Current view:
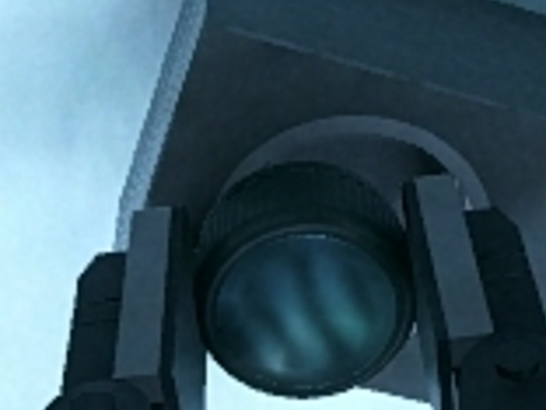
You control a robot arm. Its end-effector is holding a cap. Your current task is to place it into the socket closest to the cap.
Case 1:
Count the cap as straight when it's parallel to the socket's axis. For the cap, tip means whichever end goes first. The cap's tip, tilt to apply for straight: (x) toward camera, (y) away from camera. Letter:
x
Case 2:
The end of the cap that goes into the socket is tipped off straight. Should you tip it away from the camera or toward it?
toward
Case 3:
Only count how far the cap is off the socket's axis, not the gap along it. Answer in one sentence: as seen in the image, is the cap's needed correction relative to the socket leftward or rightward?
Its needed correction is rightward.
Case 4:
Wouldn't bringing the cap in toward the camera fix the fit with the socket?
No
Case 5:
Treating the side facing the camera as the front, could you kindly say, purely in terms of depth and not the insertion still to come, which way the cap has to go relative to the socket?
Toward the back
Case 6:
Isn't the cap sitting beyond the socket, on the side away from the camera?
No
